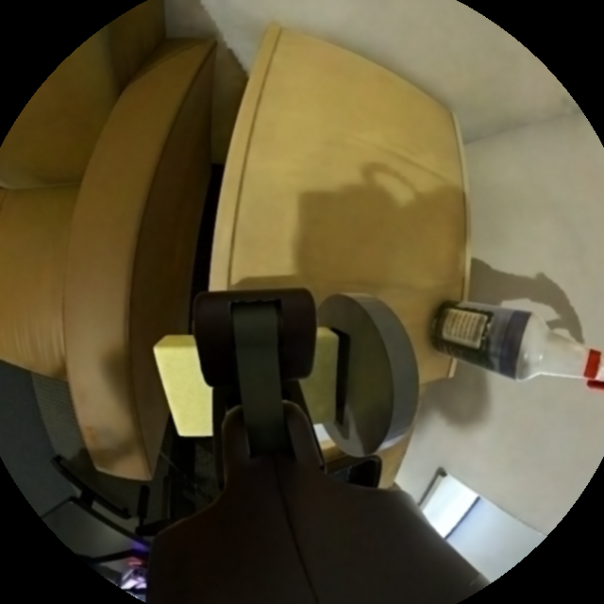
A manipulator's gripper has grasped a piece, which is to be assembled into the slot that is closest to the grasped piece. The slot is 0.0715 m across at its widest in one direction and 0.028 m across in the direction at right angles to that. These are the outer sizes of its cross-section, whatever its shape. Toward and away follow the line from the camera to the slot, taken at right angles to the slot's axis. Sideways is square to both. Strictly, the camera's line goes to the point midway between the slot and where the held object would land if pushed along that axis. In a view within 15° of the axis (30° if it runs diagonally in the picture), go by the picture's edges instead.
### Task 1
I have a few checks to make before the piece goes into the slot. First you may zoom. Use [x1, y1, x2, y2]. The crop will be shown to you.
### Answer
[110, 230, 450, 570]
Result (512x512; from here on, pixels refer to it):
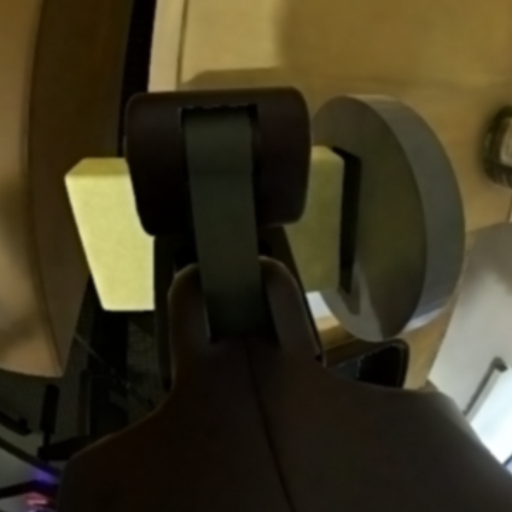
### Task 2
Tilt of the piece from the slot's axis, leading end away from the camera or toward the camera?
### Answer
Toward
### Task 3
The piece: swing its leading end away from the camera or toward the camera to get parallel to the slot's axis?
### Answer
Away
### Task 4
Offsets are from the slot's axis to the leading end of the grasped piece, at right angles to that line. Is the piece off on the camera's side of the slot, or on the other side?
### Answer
the camera's side
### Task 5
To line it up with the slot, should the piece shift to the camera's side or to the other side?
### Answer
the other side
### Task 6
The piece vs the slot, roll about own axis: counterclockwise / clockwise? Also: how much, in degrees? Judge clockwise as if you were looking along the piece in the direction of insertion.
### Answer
1° clockwise
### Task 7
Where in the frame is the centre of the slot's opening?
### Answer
(341, 222)
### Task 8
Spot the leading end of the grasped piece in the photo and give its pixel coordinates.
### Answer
(334, 219)
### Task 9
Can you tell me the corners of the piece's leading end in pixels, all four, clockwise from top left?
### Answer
(327, 145), (347, 159), (340, 288), (324, 264)
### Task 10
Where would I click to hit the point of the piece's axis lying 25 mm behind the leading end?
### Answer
(282, 226)
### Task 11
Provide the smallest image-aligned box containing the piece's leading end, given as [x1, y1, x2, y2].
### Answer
[324, 145, 347, 288]
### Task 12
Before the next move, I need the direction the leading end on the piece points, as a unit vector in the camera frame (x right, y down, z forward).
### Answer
[0.97, -0.05, 0.25]
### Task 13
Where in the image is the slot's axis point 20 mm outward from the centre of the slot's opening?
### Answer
(303, 229)
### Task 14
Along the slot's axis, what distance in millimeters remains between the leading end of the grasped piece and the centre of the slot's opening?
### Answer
4.8 mm
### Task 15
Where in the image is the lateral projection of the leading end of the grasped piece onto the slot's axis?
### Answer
(332, 223)
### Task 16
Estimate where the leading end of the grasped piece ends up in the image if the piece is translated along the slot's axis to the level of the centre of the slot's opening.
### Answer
(343, 217)
